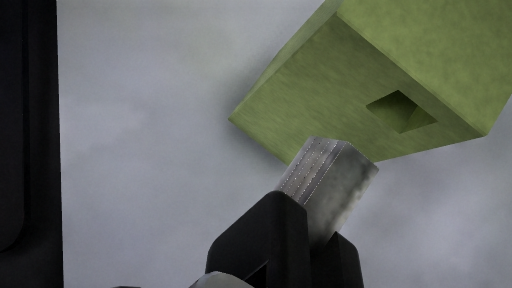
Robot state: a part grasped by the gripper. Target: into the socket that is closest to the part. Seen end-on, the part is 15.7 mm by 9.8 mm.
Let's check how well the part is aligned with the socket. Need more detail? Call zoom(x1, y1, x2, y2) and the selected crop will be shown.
zoom(210, 28, 470, 288)
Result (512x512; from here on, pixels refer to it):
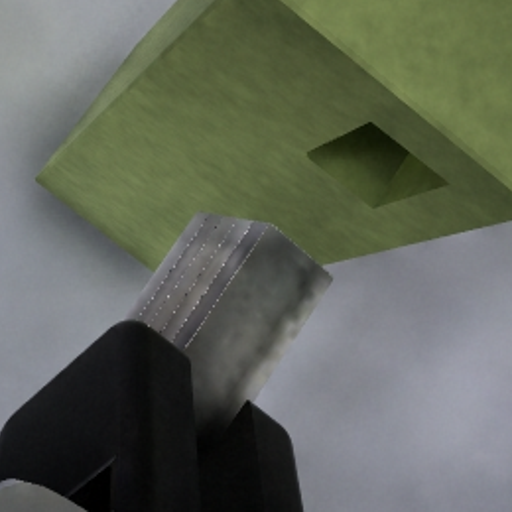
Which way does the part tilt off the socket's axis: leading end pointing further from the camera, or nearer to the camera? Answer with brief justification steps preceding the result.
Leading end at (264, 240)
10 mm back along its center line: (213, 316)
If it were straight, that would be at (214, 314)
The difference has a component of 2.2 px further from the camera
At about 2.41 px/mm, that's 2.2 / 2.41 = 0.9 mm
Its back end leans asin(0.9 / 10) = 5° that way, so its leading end points nearer to the camera
So: nearer
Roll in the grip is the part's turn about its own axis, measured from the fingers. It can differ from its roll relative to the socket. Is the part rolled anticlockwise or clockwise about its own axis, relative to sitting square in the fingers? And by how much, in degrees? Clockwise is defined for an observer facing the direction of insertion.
clockwise, 3 deg
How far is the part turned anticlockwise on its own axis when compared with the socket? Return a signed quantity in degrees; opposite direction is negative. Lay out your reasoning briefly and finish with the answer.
Across its leading end, its midline runs from (233, 213) to (294, 266)
Matched to the socket, that would run from (228, 213) to (299, 266)
So it's rolled about 15° clockwise
So: -15
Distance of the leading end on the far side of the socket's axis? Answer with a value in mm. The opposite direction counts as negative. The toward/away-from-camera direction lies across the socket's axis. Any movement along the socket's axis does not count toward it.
-0.4
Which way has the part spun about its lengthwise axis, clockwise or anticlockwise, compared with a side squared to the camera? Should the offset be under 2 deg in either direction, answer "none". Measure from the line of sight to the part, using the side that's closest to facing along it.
clockwise
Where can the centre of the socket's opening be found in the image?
(372, 168)
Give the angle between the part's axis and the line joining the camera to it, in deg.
76 deg
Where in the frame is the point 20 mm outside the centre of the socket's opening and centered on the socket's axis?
(277, 312)
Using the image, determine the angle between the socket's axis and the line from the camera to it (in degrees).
64 deg
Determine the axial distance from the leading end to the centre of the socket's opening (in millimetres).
14.2 mm
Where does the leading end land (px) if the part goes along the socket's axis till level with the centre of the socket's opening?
(331, 140)
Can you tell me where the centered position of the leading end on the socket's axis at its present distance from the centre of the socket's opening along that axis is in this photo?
(306, 268)
